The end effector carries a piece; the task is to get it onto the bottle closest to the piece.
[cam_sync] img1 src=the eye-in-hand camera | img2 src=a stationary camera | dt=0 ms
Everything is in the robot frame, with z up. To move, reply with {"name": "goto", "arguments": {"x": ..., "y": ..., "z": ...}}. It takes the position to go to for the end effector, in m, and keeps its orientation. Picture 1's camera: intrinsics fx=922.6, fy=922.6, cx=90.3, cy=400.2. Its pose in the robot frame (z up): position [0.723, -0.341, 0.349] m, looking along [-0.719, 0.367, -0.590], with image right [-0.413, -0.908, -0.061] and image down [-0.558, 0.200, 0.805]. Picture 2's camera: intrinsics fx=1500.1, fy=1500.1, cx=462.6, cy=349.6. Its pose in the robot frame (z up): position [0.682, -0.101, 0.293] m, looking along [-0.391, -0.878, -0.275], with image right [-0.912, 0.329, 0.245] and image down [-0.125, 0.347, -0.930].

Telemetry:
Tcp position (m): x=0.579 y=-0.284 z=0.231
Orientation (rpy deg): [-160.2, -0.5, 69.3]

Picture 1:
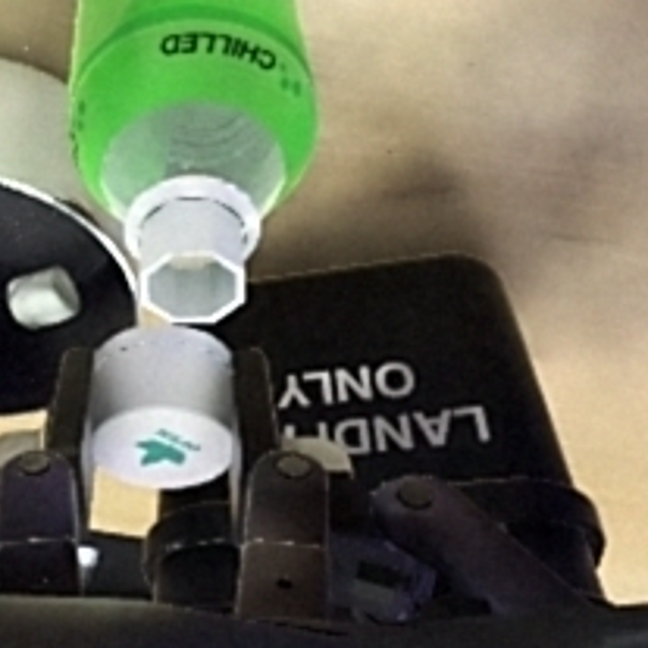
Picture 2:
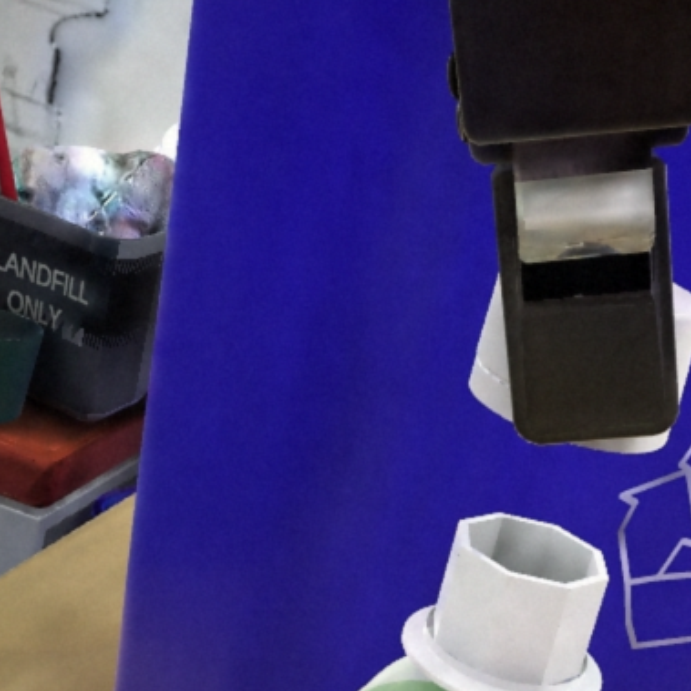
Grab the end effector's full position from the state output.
x=0.579 y=-0.284 z=0.231
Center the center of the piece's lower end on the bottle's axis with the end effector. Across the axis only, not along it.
{"name": "goto", "arguments": {"x": 0.575, "y": -0.289, "z": 0.231}}
